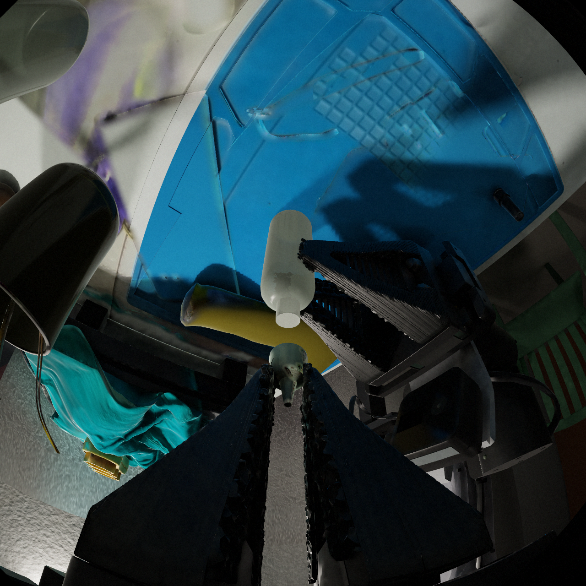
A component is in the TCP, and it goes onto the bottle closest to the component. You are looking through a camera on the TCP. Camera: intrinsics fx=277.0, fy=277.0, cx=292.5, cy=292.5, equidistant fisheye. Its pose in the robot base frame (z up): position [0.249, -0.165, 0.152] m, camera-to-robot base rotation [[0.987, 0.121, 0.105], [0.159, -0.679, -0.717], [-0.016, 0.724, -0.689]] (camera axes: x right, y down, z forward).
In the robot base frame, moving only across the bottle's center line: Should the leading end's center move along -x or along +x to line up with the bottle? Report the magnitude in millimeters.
-x, 0.4 mm

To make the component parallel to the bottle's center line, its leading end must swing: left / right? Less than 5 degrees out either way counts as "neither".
neither

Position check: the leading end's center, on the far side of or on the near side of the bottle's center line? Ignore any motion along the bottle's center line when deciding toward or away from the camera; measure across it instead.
near side

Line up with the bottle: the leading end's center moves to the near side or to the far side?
far side

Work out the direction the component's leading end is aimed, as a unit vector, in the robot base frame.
[0.04, -0.34, -0.94]

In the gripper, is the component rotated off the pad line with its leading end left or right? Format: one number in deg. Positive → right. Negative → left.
0

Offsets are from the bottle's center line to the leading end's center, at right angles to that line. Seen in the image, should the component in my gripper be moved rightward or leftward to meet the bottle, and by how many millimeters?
Leftward, 0.7 mm

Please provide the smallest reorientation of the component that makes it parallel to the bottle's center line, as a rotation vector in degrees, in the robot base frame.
[20, 2, 0]

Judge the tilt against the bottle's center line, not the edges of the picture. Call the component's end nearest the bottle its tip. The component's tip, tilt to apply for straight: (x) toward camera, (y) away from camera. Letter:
x

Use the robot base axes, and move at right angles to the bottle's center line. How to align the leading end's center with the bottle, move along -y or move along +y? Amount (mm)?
-y, 2.6 mm
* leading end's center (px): (288, 357)
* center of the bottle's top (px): (287, 320)
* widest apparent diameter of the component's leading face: 38 px
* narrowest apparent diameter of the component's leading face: 29 px
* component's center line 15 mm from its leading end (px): (287, 385)
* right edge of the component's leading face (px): (307, 358)
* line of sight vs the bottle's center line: 52 degrees
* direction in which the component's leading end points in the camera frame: [0.00, -0.45, 0.89]
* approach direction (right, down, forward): [0.02, -0.72, 0.69]
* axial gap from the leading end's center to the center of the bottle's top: 20.1 mm
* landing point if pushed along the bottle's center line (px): (289, 317)
